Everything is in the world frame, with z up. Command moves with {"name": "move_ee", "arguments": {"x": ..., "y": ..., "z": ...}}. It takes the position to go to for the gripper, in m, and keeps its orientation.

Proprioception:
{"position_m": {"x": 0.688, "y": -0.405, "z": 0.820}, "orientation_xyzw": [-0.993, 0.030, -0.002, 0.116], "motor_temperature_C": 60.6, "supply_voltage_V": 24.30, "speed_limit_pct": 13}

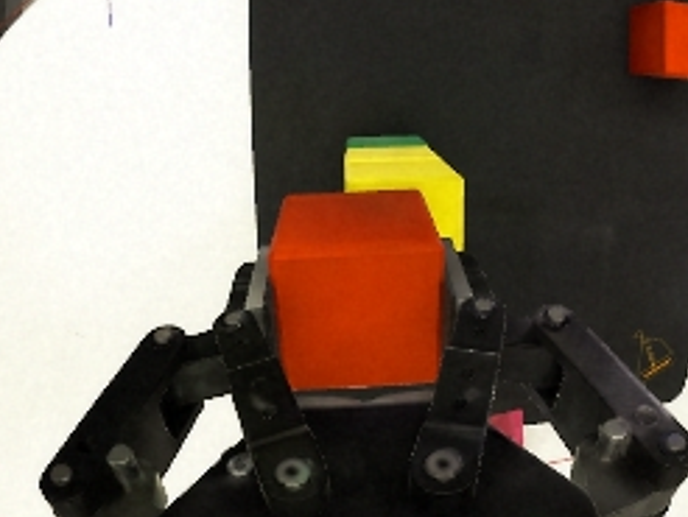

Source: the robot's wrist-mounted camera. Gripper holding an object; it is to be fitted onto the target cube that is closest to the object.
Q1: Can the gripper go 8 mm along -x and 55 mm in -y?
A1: {"name": "move_ee", "arguments": {"x": 0.680, "y": -0.460, "z": 0.820}}
